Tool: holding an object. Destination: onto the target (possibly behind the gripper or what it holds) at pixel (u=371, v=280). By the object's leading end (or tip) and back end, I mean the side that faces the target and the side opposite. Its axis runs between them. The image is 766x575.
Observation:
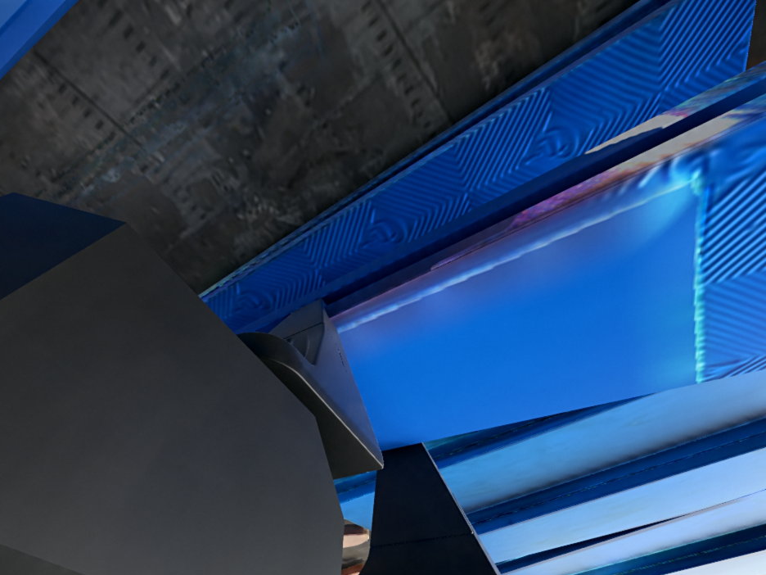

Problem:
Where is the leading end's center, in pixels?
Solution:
(331, 353)
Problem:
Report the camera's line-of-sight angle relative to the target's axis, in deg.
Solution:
29
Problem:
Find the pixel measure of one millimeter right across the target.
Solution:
2.2
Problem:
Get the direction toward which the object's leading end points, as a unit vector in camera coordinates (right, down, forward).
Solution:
[0.07, -0.61, 0.79]
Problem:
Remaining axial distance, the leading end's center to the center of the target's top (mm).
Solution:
24.9 mm
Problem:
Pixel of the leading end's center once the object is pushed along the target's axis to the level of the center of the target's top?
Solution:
(331, 319)
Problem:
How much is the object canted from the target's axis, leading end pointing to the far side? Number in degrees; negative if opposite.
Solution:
-3
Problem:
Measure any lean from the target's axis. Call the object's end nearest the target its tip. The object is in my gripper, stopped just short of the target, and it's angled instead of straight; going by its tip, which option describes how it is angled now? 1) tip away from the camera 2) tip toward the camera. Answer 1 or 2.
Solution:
2
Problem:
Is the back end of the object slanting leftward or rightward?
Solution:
It slants leftward.
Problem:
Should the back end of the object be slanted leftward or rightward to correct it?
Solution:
It should be slanted rightward.
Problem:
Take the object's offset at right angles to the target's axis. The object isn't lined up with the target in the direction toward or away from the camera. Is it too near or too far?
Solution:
Too far
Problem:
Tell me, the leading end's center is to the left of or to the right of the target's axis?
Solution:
Left
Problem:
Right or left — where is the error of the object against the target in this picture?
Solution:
Left
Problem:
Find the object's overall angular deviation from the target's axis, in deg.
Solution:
7
